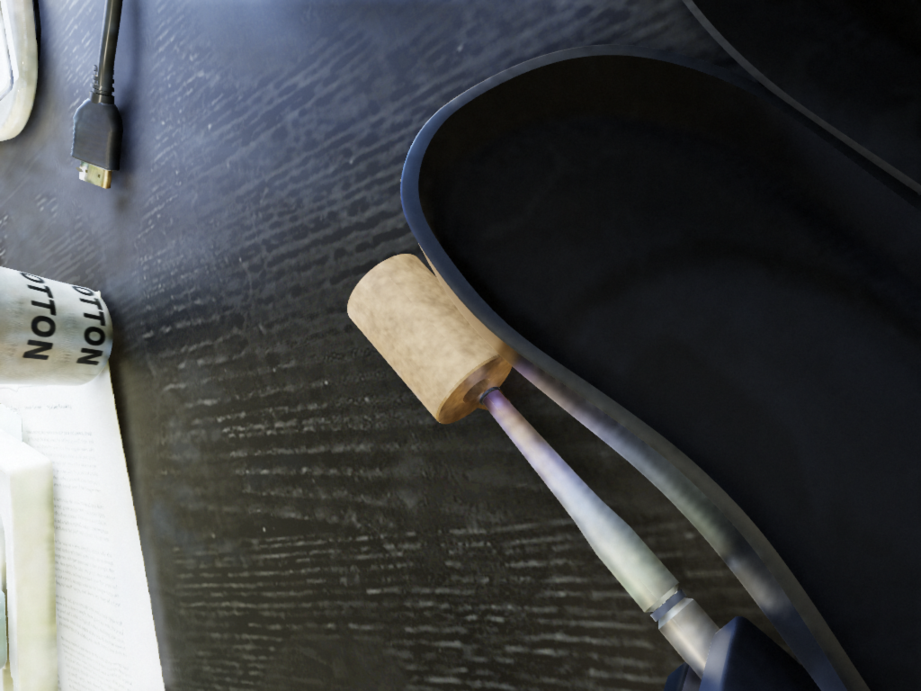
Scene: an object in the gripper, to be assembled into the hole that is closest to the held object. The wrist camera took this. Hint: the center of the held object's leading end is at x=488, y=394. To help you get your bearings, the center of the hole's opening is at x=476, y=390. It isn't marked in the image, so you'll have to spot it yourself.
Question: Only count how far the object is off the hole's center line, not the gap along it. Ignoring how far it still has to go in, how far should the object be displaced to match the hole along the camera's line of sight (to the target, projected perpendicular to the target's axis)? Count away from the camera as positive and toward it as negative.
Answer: -7.7 mm

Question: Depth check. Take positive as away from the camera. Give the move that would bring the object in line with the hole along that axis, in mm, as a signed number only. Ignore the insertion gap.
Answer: -7.7

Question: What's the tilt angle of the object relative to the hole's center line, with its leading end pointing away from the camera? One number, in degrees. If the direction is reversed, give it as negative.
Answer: 5

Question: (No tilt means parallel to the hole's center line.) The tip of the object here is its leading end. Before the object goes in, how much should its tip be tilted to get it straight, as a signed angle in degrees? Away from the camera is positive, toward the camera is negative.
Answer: -5°
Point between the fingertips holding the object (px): x=749, y=686
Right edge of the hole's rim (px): x=489, y=378
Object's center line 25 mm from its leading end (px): x=554, y=472
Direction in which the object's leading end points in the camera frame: [-0.58, -0.68, 0.45]
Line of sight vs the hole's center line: 72°
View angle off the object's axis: 68°

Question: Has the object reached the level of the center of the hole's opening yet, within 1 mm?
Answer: Yes
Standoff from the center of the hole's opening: 0.4 mm
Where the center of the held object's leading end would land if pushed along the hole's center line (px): x=487, y=393
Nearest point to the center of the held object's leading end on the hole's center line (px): x=477, y=391
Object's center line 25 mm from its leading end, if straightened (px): x=558, y=471
